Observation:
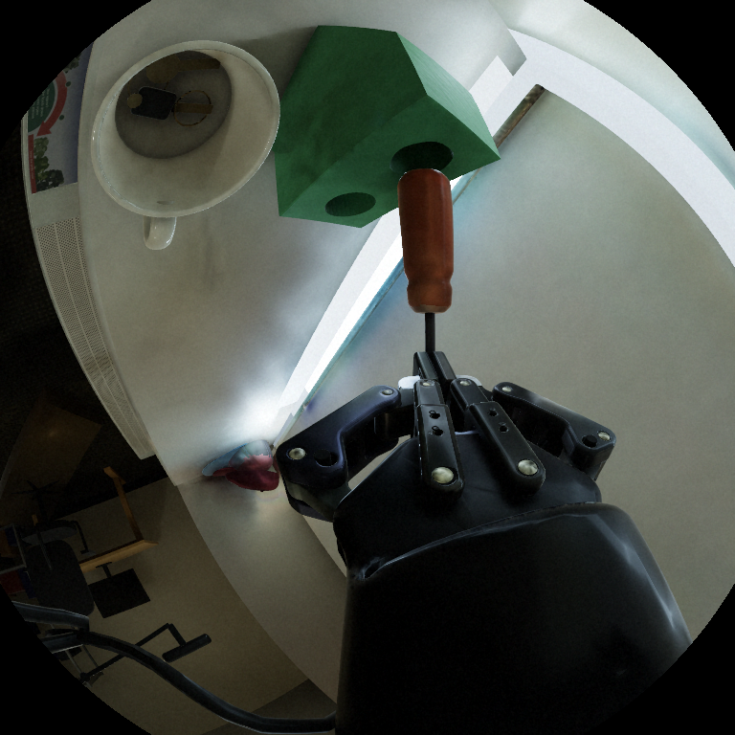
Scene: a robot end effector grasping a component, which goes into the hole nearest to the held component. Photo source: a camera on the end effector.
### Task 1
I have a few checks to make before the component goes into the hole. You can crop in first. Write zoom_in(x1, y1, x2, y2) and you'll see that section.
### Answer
zoom_in(280, 70, 590, 380)
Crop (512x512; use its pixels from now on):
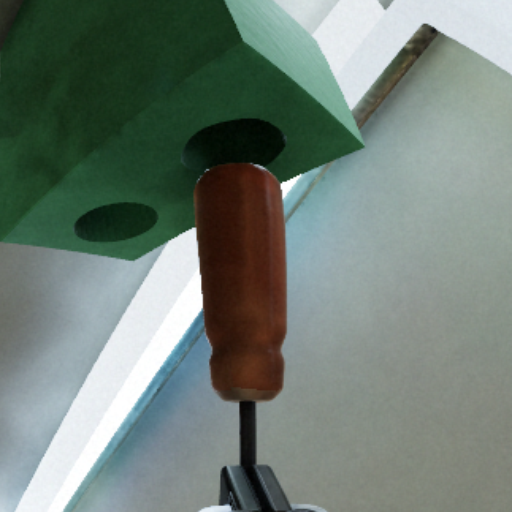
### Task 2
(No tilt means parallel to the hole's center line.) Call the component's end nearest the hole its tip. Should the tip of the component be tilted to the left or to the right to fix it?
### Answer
The tip should be tilted to the left.
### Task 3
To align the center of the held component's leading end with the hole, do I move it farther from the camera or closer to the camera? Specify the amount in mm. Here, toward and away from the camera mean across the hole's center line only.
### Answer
Closer, 16 mm
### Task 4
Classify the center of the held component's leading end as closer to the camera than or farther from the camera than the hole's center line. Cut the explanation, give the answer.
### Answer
Farther
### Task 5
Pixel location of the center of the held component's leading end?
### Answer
(236, 180)
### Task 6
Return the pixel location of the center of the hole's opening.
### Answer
(233, 149)
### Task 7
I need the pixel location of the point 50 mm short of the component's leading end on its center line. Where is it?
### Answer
(244, 300)
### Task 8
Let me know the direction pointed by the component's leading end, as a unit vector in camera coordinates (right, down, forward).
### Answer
[-0.01, -0.99, -0.11]
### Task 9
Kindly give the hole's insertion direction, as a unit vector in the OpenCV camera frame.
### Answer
[-0.17, -0.98, -0.07]
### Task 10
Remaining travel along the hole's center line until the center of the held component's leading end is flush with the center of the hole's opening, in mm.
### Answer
4 mm
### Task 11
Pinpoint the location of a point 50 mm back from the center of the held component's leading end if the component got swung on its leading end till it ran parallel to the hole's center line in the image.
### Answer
(266, 298)
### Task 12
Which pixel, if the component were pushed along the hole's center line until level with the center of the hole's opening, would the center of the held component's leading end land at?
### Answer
(234, 172)
